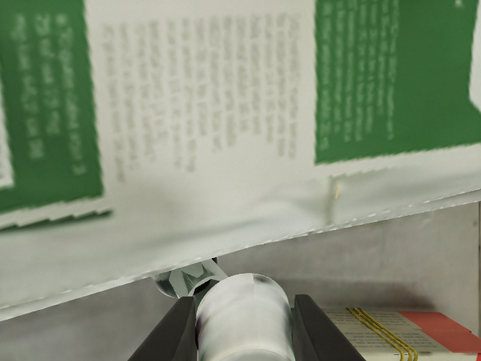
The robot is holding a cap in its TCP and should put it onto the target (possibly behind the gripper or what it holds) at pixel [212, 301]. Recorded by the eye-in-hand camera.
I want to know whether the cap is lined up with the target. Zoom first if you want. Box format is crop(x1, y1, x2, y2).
crop(50, 61, 350, 361)
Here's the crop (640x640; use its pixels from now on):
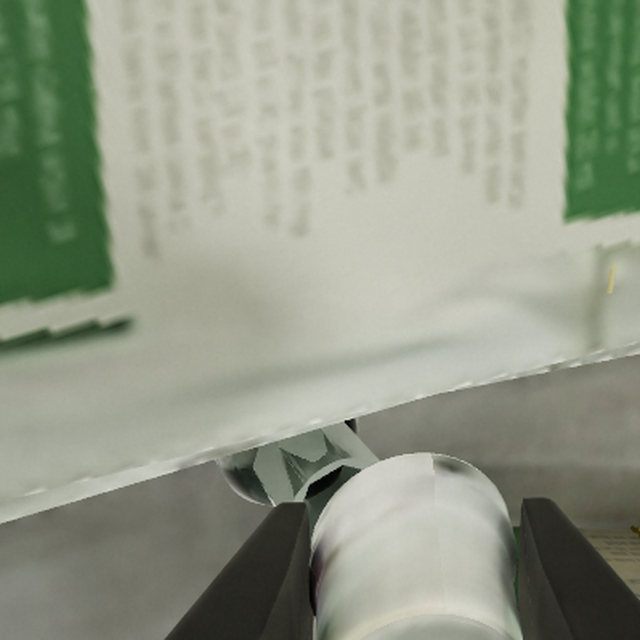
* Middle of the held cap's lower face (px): [410, 540]
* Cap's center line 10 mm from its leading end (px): [413, 587]
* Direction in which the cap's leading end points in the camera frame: [-0.03, -0.22, 0.97]
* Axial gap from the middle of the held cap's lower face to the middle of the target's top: 40.8 mm
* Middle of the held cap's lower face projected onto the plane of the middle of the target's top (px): [315, 422]
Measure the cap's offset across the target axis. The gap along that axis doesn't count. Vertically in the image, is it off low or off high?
High
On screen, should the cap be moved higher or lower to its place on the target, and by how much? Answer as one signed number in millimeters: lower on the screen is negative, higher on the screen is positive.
-14.3 mm
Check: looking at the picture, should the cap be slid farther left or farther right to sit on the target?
Farther right
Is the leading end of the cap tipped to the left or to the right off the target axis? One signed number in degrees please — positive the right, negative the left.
17
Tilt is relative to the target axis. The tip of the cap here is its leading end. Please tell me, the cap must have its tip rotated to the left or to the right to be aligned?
To the left.
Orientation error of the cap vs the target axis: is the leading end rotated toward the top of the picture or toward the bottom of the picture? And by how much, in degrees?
2° up
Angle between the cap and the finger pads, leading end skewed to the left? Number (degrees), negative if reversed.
2
